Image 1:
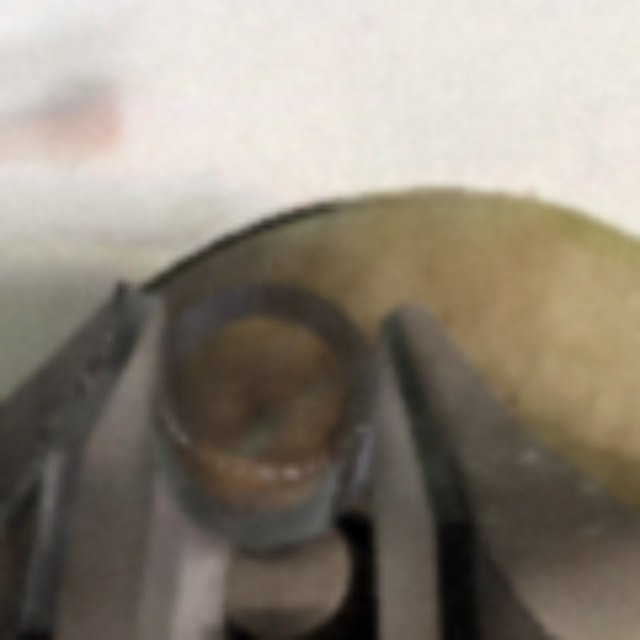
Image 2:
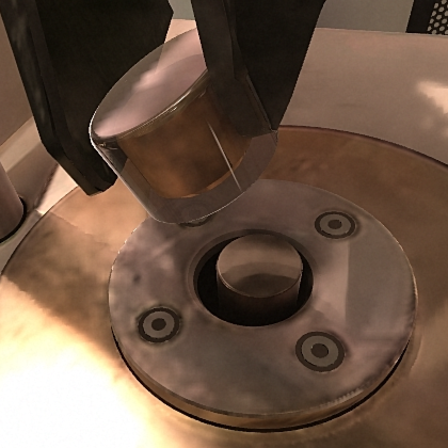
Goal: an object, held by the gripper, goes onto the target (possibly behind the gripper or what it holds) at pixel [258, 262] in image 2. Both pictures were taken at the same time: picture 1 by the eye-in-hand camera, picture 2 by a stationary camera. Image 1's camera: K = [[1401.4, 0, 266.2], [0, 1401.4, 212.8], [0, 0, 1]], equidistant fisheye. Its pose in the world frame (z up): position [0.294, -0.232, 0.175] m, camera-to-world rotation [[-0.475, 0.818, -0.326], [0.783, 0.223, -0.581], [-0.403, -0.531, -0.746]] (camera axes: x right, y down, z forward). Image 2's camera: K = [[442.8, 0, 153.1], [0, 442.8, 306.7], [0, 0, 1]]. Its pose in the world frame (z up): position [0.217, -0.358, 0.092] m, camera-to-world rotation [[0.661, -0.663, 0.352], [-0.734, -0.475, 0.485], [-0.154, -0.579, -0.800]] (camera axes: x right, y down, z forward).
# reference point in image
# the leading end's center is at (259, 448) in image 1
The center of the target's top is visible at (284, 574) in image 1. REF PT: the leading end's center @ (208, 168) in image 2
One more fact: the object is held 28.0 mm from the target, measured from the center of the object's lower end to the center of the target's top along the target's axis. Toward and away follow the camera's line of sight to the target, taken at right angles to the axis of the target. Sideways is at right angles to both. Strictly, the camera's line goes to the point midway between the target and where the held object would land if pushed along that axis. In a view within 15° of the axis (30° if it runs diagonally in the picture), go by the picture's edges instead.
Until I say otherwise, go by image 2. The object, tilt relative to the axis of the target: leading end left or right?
right
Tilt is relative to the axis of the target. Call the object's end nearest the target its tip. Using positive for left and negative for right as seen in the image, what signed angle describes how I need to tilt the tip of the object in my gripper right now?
25°
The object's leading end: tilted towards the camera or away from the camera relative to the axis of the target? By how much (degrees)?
2° towards
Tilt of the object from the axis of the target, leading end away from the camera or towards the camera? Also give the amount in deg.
2° towards
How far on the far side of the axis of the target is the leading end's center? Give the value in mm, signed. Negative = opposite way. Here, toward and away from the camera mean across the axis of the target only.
-3.4
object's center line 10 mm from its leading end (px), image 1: (261, 407)
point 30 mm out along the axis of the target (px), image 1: (180, 488)
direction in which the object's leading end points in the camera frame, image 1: [-0.02, 0.59, 0.81]
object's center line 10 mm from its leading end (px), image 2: (177, 120)
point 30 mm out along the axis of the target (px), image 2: (265, 141)
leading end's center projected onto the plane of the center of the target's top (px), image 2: (215, 275)
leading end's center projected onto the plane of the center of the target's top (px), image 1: (347, 534)
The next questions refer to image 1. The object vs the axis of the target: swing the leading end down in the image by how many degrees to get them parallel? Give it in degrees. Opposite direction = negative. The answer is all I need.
-18
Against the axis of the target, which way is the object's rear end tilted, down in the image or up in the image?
up
